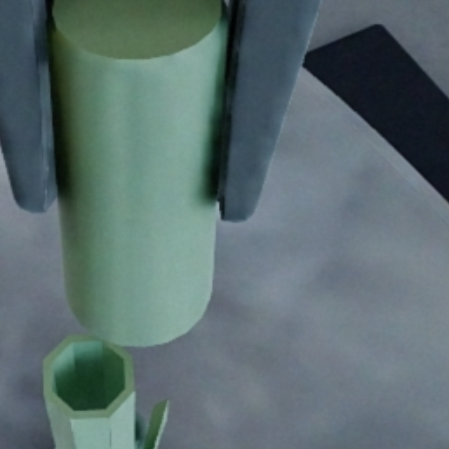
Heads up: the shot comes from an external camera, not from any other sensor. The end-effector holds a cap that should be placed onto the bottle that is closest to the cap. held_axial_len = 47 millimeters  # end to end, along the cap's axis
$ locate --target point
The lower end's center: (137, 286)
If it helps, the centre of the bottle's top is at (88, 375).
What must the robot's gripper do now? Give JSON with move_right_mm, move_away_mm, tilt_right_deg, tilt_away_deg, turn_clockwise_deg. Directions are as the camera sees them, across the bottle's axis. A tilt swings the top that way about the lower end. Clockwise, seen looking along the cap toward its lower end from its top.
{"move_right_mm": -8.1, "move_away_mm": -1.7, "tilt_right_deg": 0, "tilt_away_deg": -9, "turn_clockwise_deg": 0}
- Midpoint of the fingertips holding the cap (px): (135, 209)
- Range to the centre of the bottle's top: 15.3 cm
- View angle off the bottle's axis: 23°
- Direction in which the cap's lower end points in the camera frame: [0.07, 0.65, 0.76]
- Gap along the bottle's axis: 27.2 mm
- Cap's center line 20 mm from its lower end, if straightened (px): (137, 209)
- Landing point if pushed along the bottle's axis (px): (136, 363)
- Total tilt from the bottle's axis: 9°
